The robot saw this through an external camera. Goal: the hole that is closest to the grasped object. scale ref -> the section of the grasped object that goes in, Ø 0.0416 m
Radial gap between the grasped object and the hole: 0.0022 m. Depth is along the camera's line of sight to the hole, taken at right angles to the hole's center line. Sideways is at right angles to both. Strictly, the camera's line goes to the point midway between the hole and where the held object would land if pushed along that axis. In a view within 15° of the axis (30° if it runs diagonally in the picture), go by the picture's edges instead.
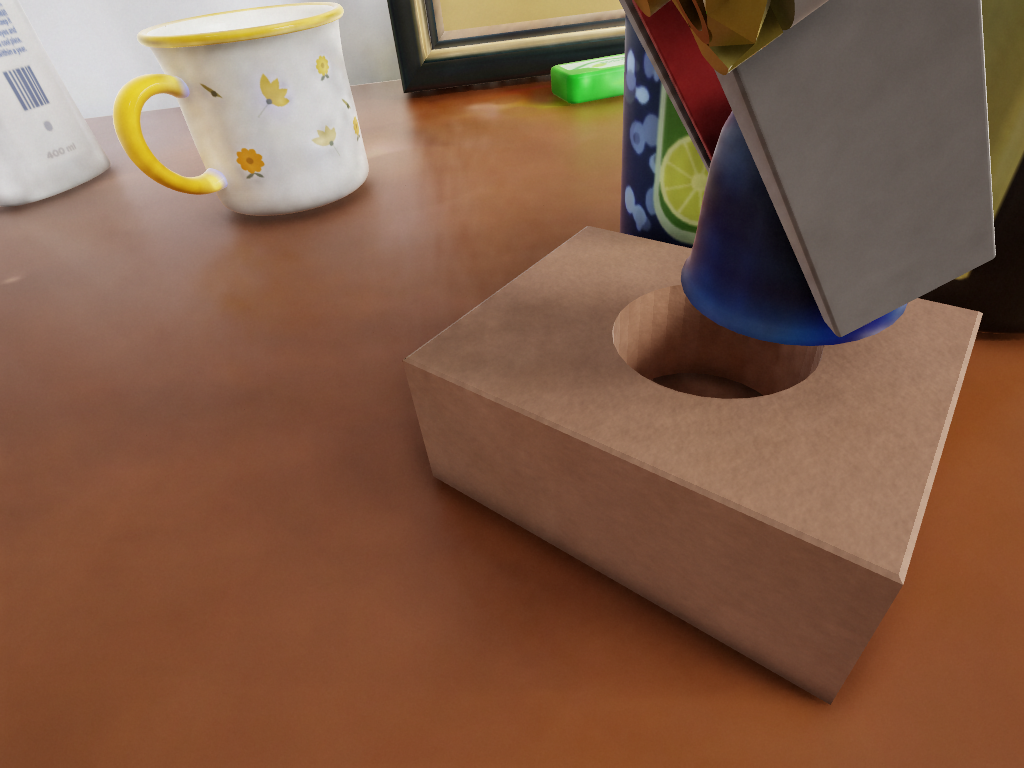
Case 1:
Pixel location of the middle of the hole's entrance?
(713, 333)
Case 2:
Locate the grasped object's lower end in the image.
(788, 278)
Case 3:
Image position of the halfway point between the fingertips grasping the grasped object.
(824, 209)
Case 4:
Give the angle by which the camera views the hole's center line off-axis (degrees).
56°
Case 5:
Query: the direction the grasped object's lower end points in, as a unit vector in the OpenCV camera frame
[0.12, 0.72, 0.68]
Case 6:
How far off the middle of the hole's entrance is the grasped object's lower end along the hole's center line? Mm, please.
17.6 mm
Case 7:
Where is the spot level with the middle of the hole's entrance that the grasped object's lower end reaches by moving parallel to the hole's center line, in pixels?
(771, 349)
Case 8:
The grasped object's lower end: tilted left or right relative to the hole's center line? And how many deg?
0°
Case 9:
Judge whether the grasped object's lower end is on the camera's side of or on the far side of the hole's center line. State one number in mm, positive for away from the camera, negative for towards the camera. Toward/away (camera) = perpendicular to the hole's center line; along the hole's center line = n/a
-3.0
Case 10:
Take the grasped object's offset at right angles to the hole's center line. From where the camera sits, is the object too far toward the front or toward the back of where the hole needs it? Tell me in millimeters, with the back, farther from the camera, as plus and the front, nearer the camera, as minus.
-3.0 mm
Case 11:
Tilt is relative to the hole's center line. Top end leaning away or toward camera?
toward
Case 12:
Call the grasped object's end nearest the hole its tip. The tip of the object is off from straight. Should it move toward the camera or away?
toward
